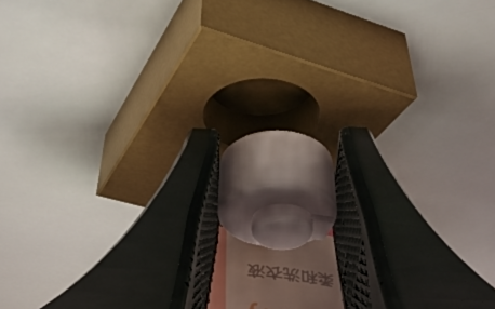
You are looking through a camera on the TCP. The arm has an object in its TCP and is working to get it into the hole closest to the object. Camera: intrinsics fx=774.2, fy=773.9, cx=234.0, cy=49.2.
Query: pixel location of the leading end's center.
(276, 162)

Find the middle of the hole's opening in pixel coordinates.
(261, 116)

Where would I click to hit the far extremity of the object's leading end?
(276, 193)

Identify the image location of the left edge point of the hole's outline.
(202, 118)

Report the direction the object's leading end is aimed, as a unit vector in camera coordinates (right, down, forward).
[0.02, -0.73, 0.69]

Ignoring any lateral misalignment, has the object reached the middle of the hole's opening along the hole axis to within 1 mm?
No

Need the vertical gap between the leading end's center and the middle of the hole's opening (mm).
10

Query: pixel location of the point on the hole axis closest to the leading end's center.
(262, 150)

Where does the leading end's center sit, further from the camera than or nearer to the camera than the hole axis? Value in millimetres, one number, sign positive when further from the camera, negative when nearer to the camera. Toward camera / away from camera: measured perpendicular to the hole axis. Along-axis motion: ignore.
4

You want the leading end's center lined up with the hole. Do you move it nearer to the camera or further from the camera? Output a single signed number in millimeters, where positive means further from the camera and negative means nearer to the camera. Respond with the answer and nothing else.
-4
